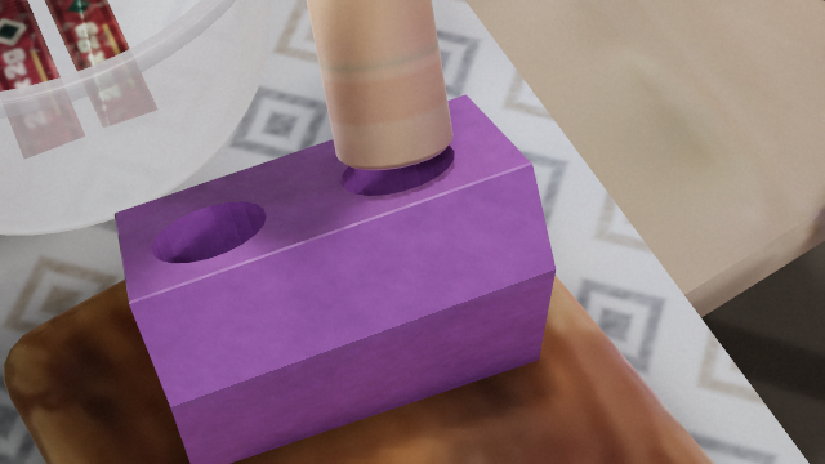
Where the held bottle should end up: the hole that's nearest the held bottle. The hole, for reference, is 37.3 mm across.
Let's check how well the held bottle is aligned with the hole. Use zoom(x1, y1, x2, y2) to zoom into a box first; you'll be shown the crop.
zoom(190, 0, 530, 340)
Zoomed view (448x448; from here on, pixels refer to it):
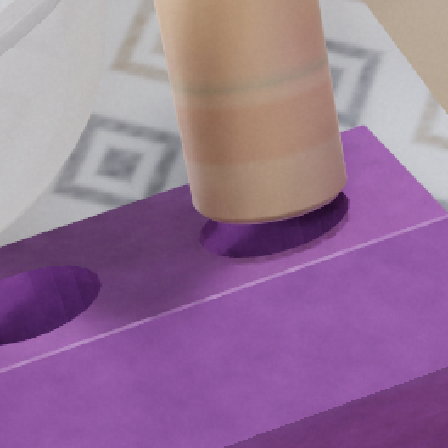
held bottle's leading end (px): (272, 201)
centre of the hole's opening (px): (273, 219)
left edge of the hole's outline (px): (199, 240)
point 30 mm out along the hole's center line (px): (243, 107)
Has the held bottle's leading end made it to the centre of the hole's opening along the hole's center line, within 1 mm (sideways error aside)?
no
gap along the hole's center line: 8 mm
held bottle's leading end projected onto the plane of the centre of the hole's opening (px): (280, 232)
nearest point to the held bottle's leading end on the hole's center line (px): (265, 189)
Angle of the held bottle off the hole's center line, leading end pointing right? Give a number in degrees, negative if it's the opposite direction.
-5
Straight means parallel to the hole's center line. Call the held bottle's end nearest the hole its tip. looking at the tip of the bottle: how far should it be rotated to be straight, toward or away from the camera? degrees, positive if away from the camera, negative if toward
+7°
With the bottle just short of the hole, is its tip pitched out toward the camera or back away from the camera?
Out toward the camera
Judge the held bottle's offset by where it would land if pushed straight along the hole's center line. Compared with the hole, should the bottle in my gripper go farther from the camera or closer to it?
It should go farther from the camera.
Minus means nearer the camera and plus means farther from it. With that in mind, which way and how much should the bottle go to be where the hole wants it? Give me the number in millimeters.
+8 mm
